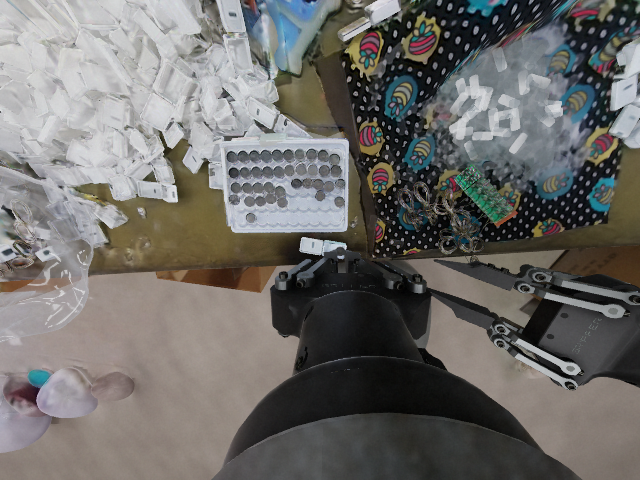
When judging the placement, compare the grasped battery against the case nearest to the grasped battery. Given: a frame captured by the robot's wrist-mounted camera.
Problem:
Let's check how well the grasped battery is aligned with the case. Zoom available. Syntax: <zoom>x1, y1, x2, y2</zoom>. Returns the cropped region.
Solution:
<zoom>300, 210, 400, 310</zoom>
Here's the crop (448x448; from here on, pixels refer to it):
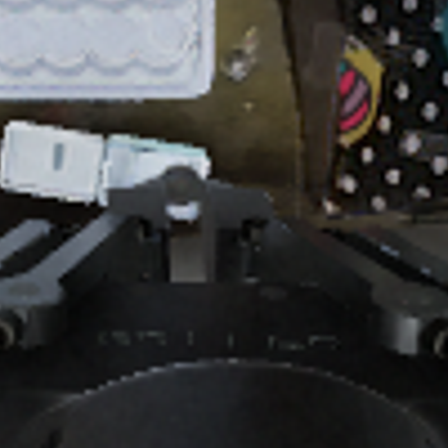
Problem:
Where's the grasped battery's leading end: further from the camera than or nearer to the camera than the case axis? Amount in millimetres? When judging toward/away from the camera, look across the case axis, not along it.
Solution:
nearer, 2.9 mm
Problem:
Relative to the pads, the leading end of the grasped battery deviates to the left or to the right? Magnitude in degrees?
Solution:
Hard to tell from this view: probably between 44° left and 41° right. I'd look again from closer, or from another side.
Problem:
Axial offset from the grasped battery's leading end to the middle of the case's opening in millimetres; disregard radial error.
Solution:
Hard to tell at this size: about 5 to 31 mm. A closer look would help.
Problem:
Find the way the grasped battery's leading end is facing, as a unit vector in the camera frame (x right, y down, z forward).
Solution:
[0.05, -0.39, 0.92]
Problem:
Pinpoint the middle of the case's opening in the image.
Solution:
x=153, y=181
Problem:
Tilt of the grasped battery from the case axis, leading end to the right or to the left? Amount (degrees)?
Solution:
Hard to tell from this view: probably between 35° left and 42° right. A closer look or another angle would help.
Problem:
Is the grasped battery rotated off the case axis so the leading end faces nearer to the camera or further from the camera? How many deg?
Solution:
Unclear from this view: somewhere between 61° nearer and 16° further. A closer look or another angle would help.
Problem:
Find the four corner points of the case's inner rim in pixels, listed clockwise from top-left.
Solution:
x=112, y=146, x=204, y=162, x=192, y=216, x=102, y=200
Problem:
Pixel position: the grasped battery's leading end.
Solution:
x=179, y=182
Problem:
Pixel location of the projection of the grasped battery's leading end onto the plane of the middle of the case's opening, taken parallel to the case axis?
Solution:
x=176, y=168
